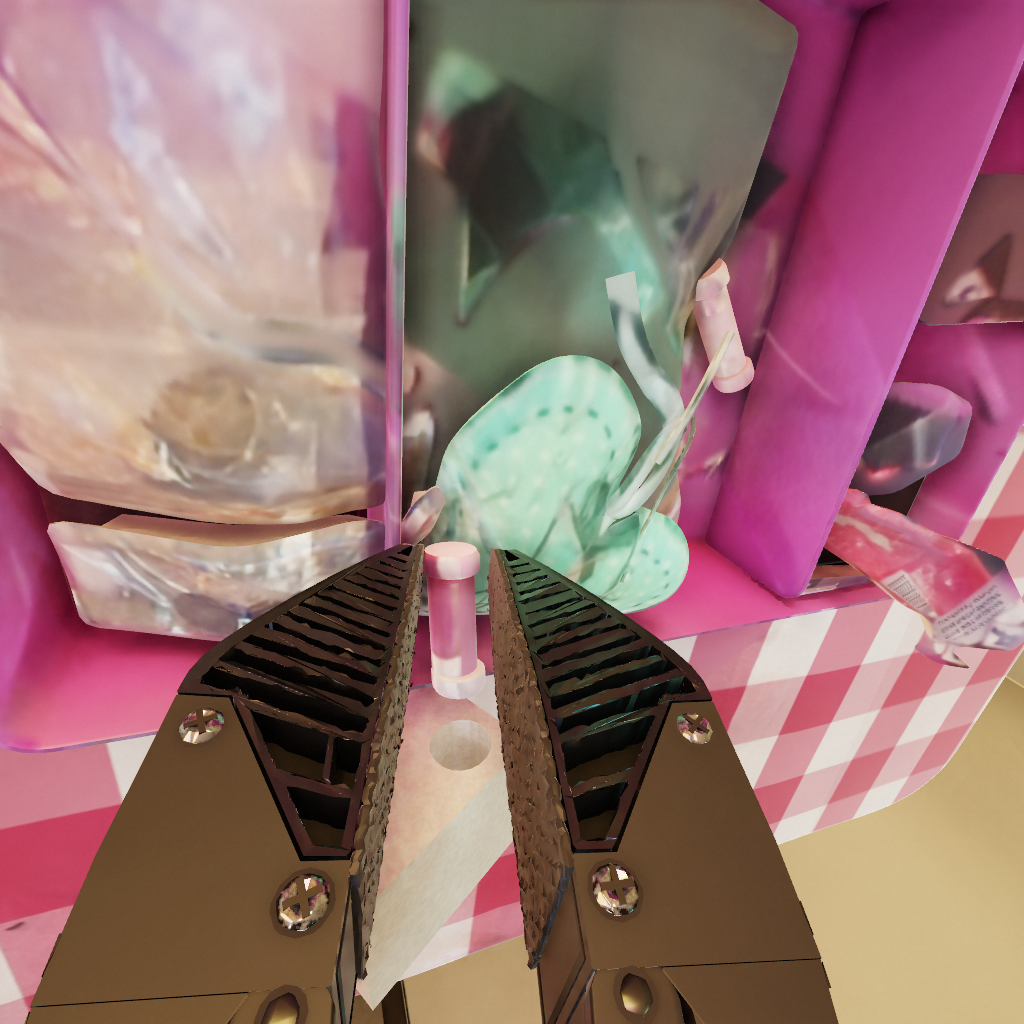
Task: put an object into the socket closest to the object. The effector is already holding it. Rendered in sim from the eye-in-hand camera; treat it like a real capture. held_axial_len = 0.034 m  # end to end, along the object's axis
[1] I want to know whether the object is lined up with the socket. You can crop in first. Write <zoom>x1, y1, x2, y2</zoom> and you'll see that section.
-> <zoom>250, 480, 640, 870</zoom>
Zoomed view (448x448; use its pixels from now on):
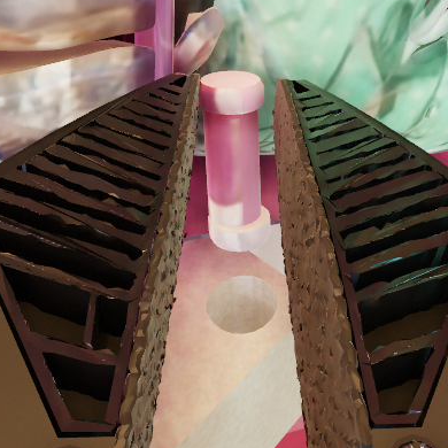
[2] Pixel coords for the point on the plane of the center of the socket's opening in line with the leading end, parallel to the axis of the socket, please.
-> (242, 301)
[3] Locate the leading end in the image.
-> (240, 236)
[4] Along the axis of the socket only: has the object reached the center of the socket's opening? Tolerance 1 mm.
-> No
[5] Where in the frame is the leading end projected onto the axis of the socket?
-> (239, 237)
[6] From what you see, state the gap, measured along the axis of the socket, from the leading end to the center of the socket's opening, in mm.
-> 19
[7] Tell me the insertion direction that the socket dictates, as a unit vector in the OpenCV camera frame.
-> [-0.02, 0.89, 0.46]
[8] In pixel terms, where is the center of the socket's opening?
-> (241, 303)
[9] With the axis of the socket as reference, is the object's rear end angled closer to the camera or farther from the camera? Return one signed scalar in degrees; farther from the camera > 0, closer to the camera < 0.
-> 14
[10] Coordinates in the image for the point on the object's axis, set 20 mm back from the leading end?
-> (239, 145)
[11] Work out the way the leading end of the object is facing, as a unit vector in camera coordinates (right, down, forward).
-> [-0.02, 0.97, 0.23]
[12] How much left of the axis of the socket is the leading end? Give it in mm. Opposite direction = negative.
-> 0
